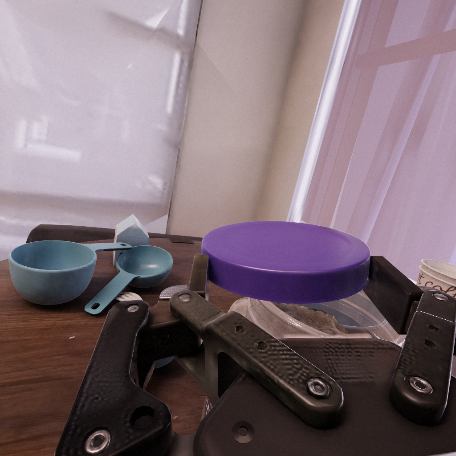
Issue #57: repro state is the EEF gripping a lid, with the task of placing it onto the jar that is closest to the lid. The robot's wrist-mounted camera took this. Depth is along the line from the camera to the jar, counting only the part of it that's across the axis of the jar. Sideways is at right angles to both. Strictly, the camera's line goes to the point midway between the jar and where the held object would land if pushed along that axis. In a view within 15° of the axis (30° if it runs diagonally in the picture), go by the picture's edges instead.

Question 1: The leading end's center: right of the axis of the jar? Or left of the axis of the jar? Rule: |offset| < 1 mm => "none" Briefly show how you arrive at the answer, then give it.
Leading end at (281, 263), jar at (327, 296)
Gap along the axis ≈ 11.1 mm
Pushed straight on, it lands at (276, 280)
Its miss has a component of 53.0 px left
Scale that way ≈ 1.77 px/mm
Offset = 53.0 / 1.77 = 29.9 mm
Final answer: Left
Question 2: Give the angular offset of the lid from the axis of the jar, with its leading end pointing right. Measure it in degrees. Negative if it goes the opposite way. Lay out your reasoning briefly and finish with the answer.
Leading end at (281, 263)
10 mm back along its center line: (282, 247)
If it were straight, that would be at (285, 247)
The difference has a component of 3.3 px left
At about 1.75 px/mm, that's 3.3 / 1.75 = 1.9 mm
Its back end leans asin(1.9 / 10) = 11° that way, so its leading end points right
Final answer: 11
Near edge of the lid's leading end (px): (262, 300)
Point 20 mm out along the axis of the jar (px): (337, 264)
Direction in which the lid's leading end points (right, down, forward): [-0.01, 0.97, 0.26]
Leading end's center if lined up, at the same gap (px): (332, 278)
